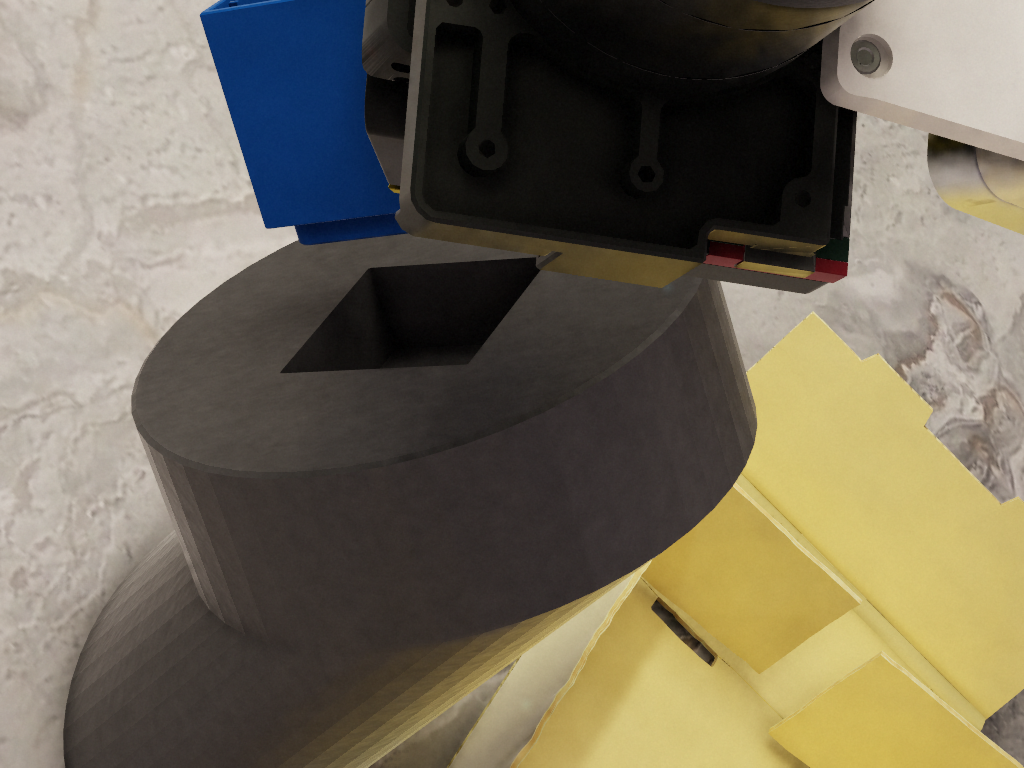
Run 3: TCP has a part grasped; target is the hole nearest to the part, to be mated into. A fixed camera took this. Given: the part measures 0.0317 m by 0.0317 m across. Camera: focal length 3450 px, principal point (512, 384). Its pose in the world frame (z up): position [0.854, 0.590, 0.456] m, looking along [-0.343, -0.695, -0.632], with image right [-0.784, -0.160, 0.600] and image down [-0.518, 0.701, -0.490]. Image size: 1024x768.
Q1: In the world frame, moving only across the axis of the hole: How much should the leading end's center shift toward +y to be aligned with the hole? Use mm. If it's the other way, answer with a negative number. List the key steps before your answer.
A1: Move to the right ≈ -2.1 mm, along [-0.59, -0.38, 0.71]
Move further from the camera ≈ -1.9 mm, along [0.03, -0.89, -0.46]
y: -2.1 × -0.38 + -1.9 × -0.89 = 2.5 mm
Answer: 2.5
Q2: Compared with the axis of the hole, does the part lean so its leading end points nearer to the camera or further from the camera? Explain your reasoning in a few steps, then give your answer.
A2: If it were straight, the part would be seen about 67° from end-on
It's seen about 74° from end-on
Its rear end leans 74 - 67 = 7° further from the camera, so its leading end points nearer to the camera
Answer: Nearer
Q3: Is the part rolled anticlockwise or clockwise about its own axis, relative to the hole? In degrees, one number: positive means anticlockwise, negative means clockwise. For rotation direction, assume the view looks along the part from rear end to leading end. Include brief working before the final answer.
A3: Across its leading end, its midline runs from (328, 218) to (463, 202)
Matched to the hole, that would run from (329, 218) to (462, 202)
So it's rolled about 1° anticlockwise
Answer: 1
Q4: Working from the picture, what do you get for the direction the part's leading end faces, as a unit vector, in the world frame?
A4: [-0.79, 0.37, -0.49]
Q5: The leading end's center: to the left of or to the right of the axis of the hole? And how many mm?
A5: Right, 2.1 mm
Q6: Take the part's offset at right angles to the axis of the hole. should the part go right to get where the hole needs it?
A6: no
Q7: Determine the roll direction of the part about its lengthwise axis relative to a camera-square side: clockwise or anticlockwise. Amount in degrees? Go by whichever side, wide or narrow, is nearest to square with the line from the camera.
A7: Clockwise, 32°
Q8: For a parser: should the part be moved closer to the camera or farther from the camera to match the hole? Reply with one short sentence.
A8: It should be moved closer to the camera.
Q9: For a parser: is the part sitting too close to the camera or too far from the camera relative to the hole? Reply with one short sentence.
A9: It is too far from the camera.
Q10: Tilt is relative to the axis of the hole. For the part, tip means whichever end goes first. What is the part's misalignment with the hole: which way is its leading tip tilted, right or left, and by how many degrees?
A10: Left, 2 degrees
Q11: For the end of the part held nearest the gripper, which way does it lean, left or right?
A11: right
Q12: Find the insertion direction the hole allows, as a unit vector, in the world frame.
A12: [-0.81, 0.25, -0.53]
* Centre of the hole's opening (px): (416, 314)
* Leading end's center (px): (395, 210)
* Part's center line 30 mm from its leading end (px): (345, 43)
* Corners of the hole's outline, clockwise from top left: (368, 267), (551, 256), (467, 364), (279, 373)
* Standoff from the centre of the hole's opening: 18.7 mm
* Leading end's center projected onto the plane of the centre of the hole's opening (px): (426, 306)
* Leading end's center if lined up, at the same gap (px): (384, 218)
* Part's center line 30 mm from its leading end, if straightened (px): (343, 51)
